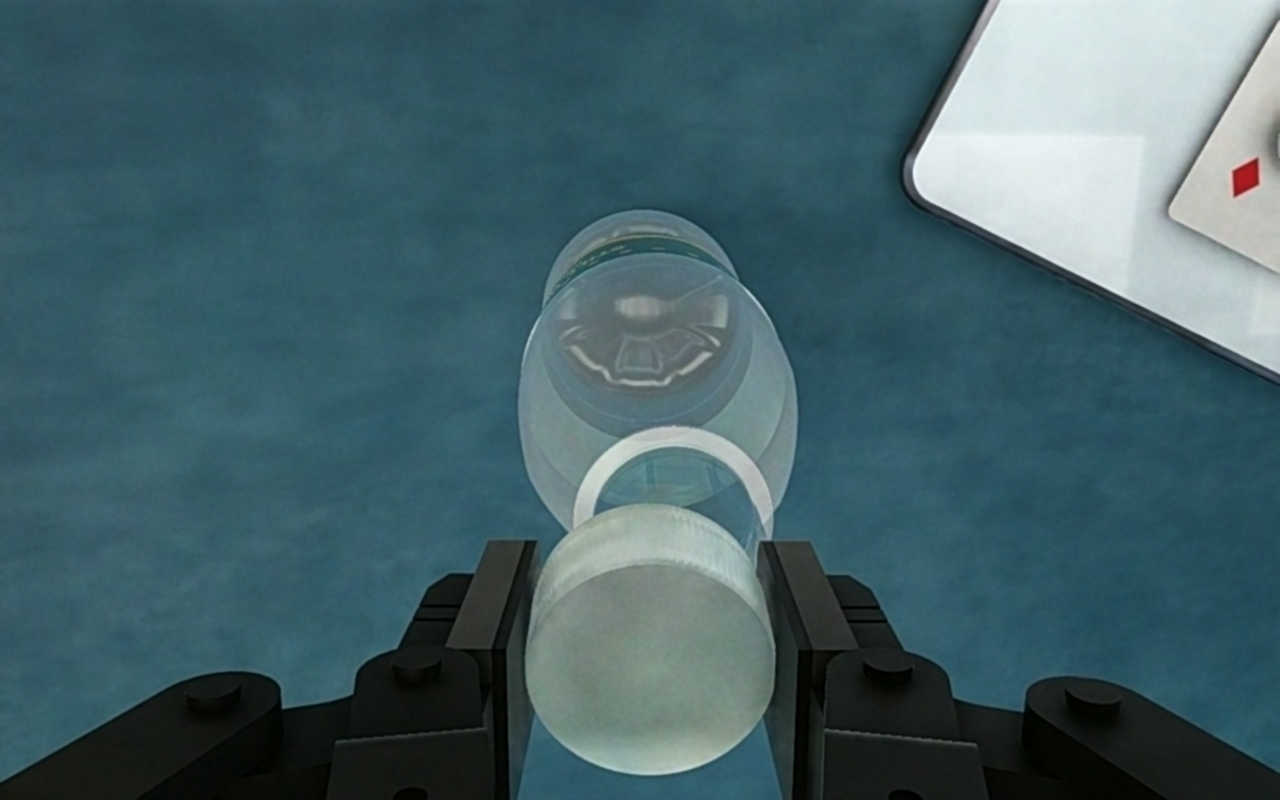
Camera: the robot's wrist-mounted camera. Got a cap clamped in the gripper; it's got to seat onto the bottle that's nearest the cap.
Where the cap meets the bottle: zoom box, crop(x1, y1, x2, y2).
crop(420, 320, 900, 800)
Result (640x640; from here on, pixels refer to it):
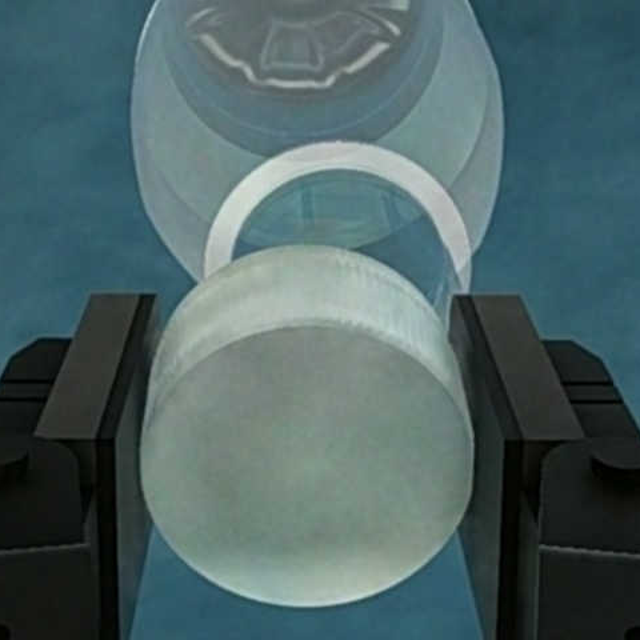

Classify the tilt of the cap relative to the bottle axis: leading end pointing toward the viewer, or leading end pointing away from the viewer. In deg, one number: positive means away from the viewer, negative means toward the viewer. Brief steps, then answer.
If it were straight, the cap would be seen about 25° from end-on
It's seen about 31° from end-on
Its tail end leans 31 - 25 = 6° away from the viewer, so its leading end points toward the viewer
Answer: -6

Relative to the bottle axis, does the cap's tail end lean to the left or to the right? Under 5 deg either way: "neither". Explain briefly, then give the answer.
Leading end at (304, 378)
10 mm back along its center line: (306, 433)
If it were straight, that would be at (306, 422)
The difference has a component of 1.9 px to the left
At about 10.44 px/mm, that's 1.9 / 10.44 = 0.2 mm
Its tail end leans asin(0.2 / 10) = 1° that way, so its leading end points to the right
Answer: neither

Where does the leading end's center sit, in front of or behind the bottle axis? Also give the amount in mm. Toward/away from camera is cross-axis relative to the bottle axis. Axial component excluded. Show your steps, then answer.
Leading end at (304, 378), bottle at (345, 328)
Gap along the axis ≈ 6.1 mm
Pushed straight on, it lands at (302, 354)
Its miss has a component of 21.8 px away from the viewer
Scale that way ≈ 8.77 px/mm
Offset = 21.8 / 8.77 = 2.5 mm
Answer: behind, 2.5 mm
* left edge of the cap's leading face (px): (155, 391)
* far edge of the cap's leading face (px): (317, 503)
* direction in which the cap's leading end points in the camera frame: [-0.01, -0.35, 0.94]
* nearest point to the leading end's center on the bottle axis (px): (349, 351)
